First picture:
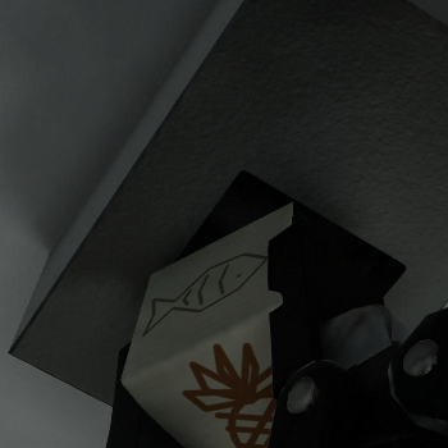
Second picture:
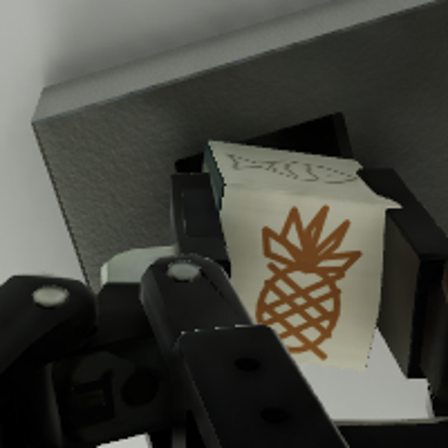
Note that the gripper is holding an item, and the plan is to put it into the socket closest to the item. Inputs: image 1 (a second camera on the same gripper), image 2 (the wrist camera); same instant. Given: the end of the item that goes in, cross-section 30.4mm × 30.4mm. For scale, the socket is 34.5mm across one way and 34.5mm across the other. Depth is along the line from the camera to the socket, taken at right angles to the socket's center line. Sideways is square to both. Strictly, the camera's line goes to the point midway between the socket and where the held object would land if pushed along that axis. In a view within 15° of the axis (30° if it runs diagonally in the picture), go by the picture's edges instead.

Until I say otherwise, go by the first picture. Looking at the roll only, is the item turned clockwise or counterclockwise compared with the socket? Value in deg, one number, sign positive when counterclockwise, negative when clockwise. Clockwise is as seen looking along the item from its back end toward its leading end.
-25

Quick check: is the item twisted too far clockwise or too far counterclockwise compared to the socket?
clockwise

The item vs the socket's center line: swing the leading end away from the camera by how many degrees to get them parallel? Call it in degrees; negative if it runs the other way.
-1

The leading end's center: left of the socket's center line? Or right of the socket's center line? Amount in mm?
Left, 0.9 mm

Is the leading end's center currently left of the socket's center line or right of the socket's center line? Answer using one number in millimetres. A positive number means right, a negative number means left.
-0.9

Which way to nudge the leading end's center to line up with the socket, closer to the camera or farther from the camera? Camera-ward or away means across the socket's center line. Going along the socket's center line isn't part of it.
Closer

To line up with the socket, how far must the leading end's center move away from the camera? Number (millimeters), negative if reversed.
-2.2

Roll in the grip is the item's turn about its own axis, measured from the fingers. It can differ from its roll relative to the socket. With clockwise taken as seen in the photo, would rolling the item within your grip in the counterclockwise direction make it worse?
No

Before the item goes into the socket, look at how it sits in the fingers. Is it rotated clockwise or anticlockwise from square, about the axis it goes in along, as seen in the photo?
It's rotated clockwise from square.
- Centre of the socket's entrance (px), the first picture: (273, 287)
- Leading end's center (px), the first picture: (266, 300)
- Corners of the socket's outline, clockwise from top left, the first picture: (242, 168), (409, 266), (300, 394), (141, 307)
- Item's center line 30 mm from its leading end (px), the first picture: (252, 409)
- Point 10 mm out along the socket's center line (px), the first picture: (269, 320)
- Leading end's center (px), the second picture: (268, 222)
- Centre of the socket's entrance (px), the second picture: (278, 216)
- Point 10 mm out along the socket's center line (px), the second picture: (288, 233)
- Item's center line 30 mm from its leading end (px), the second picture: (297, 278)
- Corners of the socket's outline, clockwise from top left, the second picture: (172, 161), (342, 110), (380, 268), (219, 316)
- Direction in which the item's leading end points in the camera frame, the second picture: [-0.06, -0.26, 0.96]
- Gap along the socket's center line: 1.1 mm
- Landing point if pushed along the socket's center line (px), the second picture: (267, 220)
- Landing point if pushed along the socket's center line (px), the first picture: (266, 297)

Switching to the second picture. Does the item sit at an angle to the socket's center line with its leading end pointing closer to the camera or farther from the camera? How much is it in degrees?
Farther, 1°
